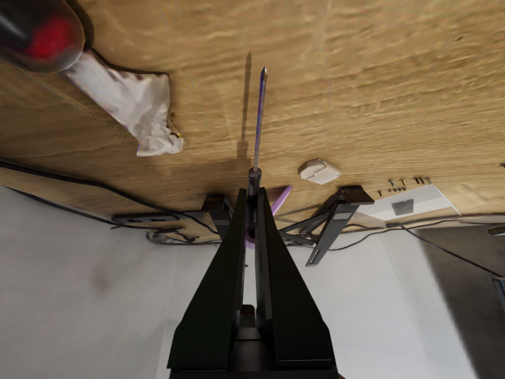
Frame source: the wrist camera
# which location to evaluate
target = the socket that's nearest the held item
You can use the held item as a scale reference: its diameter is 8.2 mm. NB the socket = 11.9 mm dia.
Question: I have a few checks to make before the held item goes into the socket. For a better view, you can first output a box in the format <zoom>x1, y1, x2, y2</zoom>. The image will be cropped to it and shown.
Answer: <zoom>210, 190, 310, 290</zoom>
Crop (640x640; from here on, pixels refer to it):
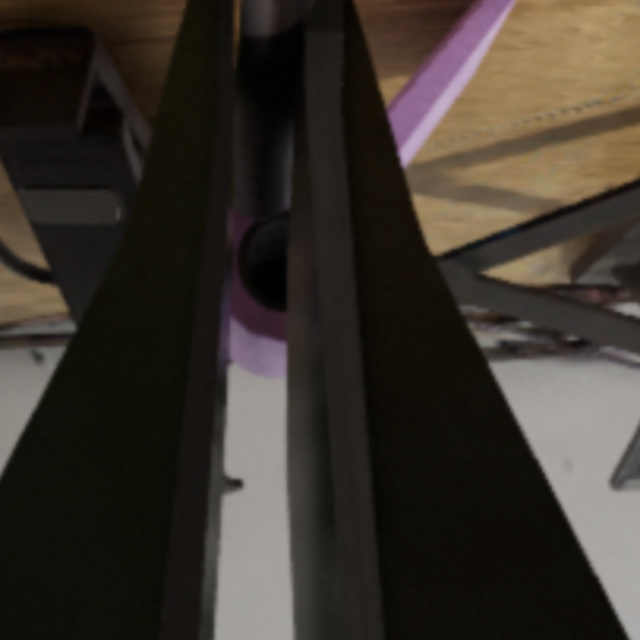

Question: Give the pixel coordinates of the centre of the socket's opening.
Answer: (288, 260)

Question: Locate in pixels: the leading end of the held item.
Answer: (259, 195)

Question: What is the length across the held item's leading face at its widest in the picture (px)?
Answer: 63 px

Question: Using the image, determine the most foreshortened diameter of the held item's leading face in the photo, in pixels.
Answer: 56 px

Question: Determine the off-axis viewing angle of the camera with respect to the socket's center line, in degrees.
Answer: 13 degrees

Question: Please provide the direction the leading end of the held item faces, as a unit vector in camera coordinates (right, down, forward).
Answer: [-0.06, 0.64, 0.77]

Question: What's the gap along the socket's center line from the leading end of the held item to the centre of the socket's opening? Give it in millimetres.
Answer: Hard to tell from nearly end-on: about 5 to 21 mm. A look from the side would help.

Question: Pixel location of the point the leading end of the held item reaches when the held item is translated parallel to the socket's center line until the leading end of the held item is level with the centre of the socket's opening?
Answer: (256, 224)

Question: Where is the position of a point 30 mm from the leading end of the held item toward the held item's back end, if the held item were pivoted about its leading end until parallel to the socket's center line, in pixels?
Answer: (269, 114)

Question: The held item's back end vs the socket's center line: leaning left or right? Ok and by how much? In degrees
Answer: right, 1 degree

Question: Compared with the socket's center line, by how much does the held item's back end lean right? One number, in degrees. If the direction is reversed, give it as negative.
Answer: +1

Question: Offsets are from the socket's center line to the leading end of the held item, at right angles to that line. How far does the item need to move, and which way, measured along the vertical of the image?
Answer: 5.1 mm toward the bottom

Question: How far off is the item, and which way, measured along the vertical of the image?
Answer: 5.1 mm toward the top

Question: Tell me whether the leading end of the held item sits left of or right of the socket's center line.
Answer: left

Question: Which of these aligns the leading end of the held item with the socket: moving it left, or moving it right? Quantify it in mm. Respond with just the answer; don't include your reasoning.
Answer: right, 4.6 mm

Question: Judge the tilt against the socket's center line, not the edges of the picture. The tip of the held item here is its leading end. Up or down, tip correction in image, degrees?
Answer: Up 12°

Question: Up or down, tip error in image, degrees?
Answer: Down 12°
